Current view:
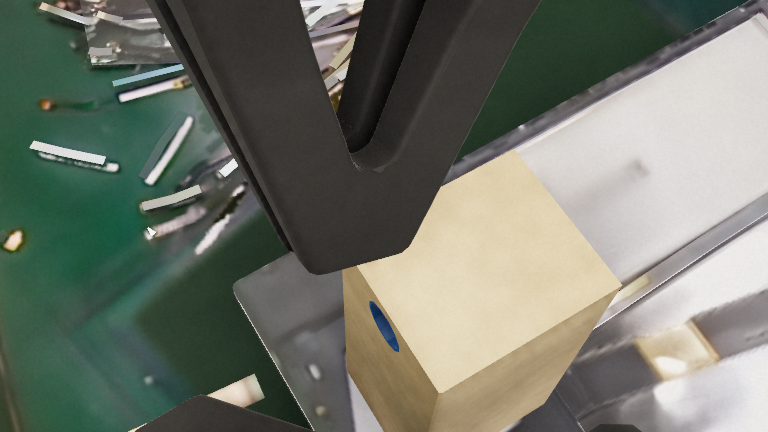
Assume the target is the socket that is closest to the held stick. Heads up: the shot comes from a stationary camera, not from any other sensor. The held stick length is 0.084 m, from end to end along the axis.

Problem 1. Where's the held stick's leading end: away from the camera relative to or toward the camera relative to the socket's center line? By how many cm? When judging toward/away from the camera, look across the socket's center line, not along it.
Toward, 0.19 cm
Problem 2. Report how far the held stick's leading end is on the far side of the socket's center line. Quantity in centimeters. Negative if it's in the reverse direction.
-0.19
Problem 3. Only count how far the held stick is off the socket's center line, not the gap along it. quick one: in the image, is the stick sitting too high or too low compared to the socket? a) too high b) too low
a
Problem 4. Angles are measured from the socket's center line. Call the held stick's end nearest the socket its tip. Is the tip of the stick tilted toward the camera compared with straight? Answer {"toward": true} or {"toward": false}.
{"toward": true}
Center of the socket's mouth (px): (384, 326)
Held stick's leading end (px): (259, 385)
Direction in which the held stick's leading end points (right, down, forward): [0.90, -0.39, 0.18]
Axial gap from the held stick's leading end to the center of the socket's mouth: 2.59 cm
